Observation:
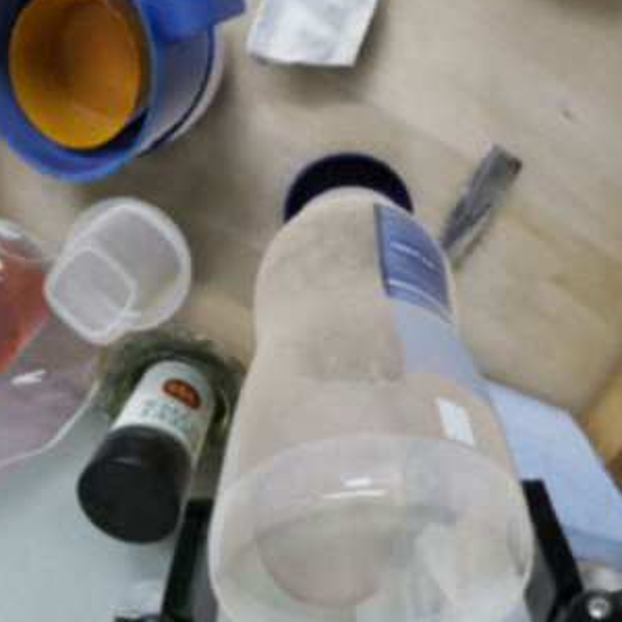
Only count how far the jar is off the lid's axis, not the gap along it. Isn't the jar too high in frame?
No
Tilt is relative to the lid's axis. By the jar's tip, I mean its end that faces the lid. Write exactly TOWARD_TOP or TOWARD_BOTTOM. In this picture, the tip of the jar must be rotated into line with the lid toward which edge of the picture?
TOWARD_BOTTOM
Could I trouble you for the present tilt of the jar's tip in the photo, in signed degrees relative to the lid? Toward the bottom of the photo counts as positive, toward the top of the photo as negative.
-12°
